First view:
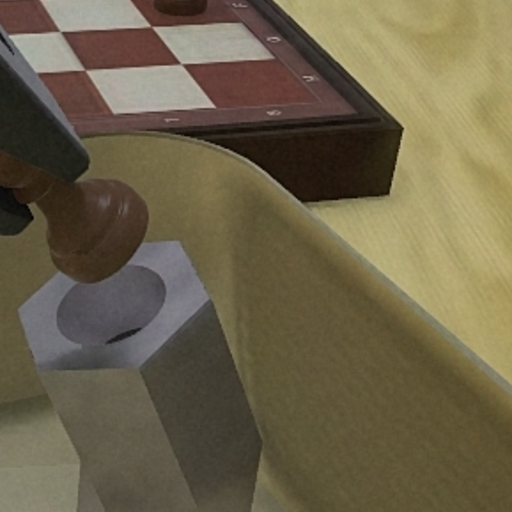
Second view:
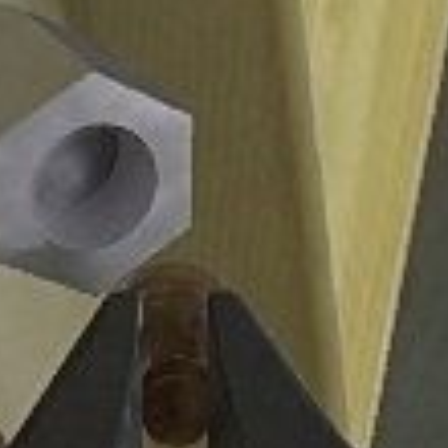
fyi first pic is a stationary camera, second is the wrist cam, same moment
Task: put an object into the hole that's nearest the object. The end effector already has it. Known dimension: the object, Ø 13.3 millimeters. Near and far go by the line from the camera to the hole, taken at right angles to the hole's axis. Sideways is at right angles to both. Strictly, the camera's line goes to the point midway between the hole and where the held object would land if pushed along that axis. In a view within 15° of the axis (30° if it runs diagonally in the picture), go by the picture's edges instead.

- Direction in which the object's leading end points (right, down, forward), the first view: [0.67, 0.48, 0.57]
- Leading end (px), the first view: (108, 239)
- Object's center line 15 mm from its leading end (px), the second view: (173, 396)
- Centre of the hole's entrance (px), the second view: (94, 188)
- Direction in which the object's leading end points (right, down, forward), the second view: [0.01, -0.33, 0.94]
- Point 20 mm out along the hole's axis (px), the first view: (61, 189)
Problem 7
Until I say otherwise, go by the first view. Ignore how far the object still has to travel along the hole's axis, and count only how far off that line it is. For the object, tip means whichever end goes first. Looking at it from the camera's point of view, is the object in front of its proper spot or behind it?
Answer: front
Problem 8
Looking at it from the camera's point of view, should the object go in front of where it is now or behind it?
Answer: behind
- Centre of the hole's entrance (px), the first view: (110, 304)
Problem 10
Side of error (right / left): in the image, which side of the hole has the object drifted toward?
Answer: Right
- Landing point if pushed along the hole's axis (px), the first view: (146, 333)
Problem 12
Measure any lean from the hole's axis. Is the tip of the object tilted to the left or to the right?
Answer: The tip is tilted to the right.
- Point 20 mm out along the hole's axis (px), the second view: (162, 261)
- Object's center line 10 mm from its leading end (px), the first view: (53, 195)
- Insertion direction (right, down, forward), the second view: [-0.39, -0.29, 0.87]
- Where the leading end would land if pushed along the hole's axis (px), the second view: (117, 251)
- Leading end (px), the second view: (173, 315)
